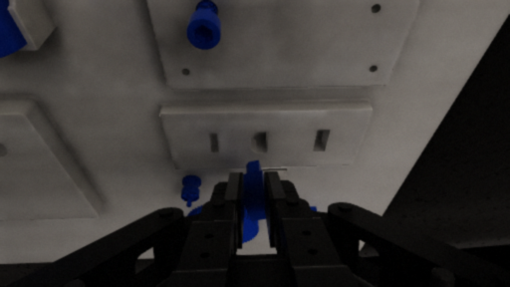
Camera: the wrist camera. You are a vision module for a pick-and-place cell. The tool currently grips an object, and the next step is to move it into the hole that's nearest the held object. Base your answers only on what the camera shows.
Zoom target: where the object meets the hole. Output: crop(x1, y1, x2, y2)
crop(180, 100, 310, 230)
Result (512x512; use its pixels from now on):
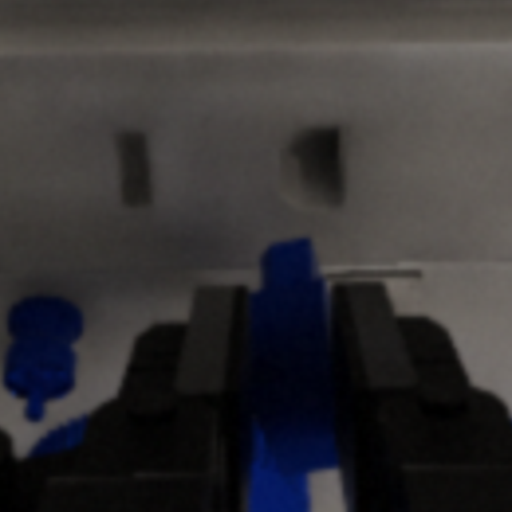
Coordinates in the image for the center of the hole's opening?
(313, 170)
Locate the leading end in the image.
(297, 278)
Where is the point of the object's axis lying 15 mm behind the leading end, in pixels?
(301, 358)
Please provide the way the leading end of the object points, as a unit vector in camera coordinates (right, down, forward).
[-0.04, -0.68, 0.74]
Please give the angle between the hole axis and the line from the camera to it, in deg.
47.9
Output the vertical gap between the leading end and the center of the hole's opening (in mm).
15
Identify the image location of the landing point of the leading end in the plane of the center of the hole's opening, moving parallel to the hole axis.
(293, 203)
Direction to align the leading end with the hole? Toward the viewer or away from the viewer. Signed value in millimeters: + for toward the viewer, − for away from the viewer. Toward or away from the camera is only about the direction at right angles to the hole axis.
7
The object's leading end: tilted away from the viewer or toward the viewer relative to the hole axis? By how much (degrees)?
5.2° away
